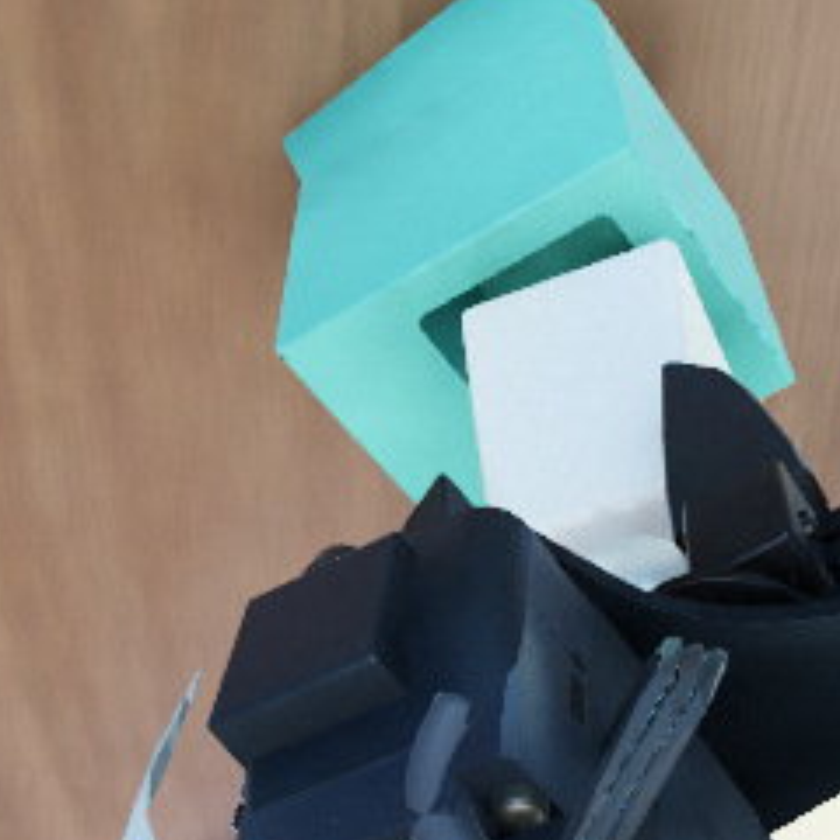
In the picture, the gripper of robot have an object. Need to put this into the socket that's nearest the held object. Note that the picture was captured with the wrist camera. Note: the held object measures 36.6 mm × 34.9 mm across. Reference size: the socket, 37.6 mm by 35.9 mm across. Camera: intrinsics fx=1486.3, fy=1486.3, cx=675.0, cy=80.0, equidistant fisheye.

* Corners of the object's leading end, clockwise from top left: [457, 308], [672, 231], [741, 395], [540, 464]
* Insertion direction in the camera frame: [-0.14, -0.42, 0.90]
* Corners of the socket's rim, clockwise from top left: [413, 320], [607, 209], [715, 358], [531, 458]
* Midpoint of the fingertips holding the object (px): [612, 513]
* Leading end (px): [603, 354]

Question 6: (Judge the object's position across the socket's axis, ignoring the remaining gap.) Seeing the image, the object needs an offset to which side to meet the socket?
The left

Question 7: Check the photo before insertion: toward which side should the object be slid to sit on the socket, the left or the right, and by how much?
The left, 5.6 mm
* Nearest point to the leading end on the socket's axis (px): [570, 362]
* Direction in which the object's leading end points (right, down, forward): [-0.10, -0.41, 0.91]
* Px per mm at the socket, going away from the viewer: 4.9

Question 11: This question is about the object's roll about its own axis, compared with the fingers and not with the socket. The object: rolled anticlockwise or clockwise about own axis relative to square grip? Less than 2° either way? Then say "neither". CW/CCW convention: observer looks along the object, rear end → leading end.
Clockwise
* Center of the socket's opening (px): [566, 341]

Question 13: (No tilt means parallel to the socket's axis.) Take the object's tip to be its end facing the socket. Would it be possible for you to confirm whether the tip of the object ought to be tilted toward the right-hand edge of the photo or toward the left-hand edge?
It ought to be tilted toward the left-hand edge.

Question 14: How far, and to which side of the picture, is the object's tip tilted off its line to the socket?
2° to the right
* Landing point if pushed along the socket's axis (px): [599, 332]

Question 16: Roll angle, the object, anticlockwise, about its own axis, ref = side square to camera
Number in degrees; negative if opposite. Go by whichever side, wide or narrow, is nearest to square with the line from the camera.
16

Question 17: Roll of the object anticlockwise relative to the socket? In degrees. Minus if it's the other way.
-10

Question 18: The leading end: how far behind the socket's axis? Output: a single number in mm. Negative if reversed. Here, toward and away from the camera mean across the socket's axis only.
-0.7
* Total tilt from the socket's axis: 2°
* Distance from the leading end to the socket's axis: 5.6 mm
